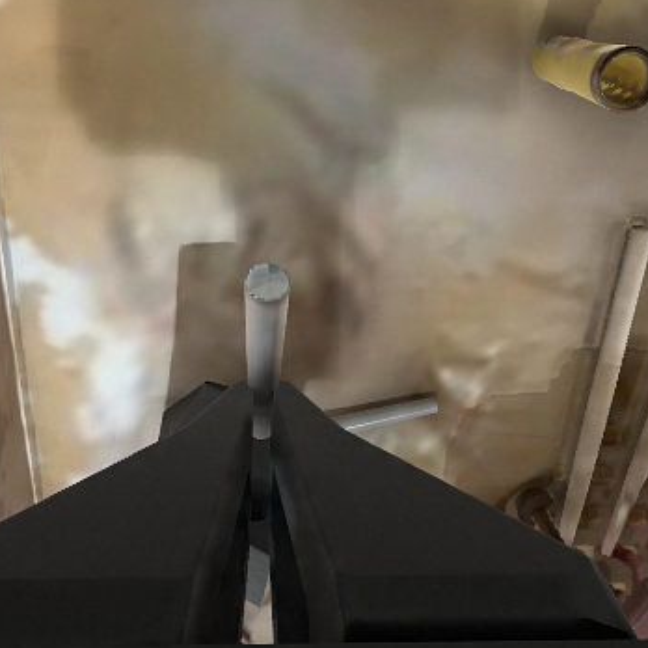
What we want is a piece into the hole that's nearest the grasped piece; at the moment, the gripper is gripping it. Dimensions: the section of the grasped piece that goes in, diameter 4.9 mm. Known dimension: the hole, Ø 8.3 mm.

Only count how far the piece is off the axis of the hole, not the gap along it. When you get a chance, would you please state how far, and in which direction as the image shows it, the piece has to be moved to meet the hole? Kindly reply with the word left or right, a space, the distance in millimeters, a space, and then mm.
right 1.0 mm
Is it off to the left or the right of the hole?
left
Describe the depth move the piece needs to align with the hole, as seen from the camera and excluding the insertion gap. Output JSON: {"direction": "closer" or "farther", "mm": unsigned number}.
{"direction": "closer", "mm": 3.9}
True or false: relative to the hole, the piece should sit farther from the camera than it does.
False
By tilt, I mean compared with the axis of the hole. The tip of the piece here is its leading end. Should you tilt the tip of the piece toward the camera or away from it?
toward
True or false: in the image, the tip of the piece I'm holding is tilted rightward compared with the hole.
True
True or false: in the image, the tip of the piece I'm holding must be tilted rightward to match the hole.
False
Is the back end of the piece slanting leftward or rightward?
It slants leftward.
